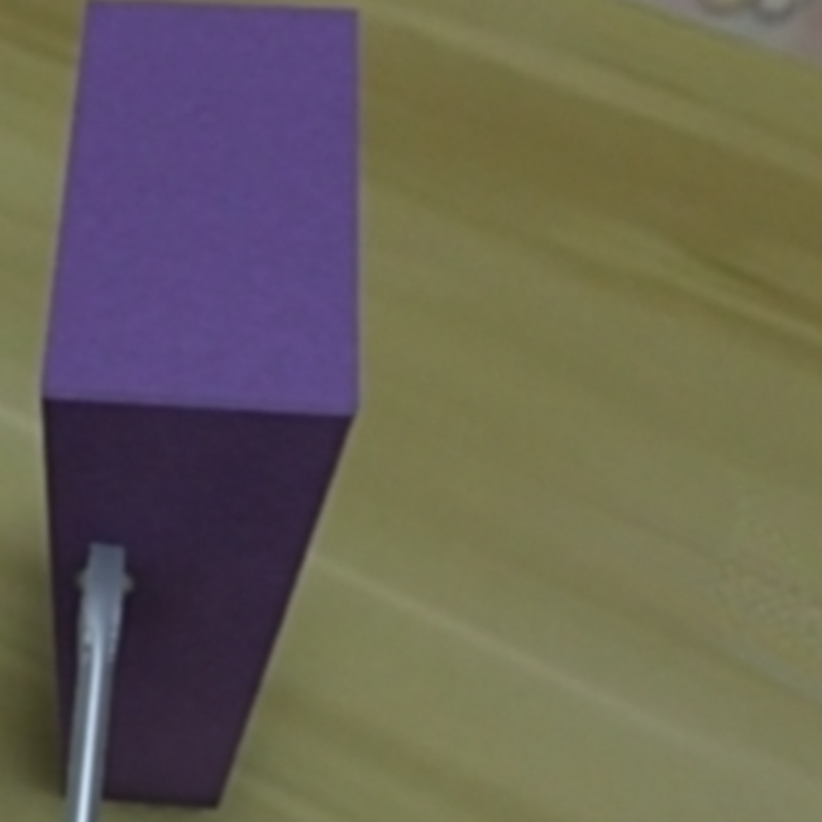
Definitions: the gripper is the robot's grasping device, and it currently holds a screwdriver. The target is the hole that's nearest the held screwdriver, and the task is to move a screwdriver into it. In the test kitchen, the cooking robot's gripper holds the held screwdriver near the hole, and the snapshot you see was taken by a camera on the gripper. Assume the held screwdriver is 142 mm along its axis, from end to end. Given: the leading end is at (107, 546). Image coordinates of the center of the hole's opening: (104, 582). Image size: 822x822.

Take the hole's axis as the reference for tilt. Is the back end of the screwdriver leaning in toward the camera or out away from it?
away

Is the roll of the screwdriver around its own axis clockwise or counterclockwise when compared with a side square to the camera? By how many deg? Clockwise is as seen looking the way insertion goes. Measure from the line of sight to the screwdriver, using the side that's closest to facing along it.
Clockwise, 7°

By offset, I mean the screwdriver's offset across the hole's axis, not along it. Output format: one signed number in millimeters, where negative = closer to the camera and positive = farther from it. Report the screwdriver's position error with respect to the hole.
-7.2

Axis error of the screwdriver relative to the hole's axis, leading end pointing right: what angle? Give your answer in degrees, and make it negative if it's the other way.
0

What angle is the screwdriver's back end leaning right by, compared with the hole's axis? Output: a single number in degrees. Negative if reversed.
0
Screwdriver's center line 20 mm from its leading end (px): (89, 730)
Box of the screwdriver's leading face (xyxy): [89, 541, 125, 551]
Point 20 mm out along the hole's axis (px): (89, 744)
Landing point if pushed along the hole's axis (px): (108, 541)
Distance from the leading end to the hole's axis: 7.2 mm
